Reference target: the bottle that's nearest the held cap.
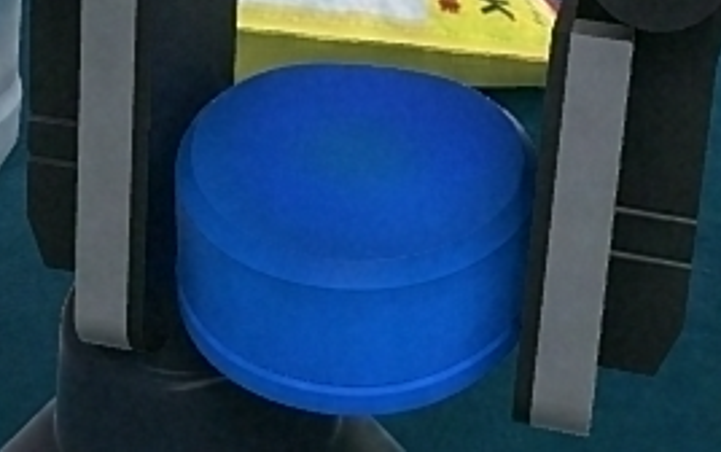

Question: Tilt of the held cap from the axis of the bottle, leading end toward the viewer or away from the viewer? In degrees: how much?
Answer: 7.7° away
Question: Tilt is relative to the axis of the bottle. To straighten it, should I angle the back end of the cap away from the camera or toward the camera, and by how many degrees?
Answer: Away from the camera, 7.7 degrees
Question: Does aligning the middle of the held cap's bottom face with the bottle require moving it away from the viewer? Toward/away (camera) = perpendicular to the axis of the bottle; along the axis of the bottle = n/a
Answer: Yes
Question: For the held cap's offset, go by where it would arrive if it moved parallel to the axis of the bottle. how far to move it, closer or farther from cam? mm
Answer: farther, 5.9 mm
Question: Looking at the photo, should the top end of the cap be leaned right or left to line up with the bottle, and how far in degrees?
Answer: Right, 2.8°
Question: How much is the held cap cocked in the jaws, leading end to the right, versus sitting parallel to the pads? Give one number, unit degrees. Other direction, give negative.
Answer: -0.5
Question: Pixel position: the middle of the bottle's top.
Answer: (204, 291)
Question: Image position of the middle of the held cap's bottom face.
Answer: (358, 274)
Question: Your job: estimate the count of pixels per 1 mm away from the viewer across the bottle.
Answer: 6.1
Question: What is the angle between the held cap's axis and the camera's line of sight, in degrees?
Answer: 48.3
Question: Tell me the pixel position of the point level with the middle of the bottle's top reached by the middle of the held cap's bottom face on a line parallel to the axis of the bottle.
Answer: (354, 330)
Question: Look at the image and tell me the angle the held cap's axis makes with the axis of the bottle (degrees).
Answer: 8.2
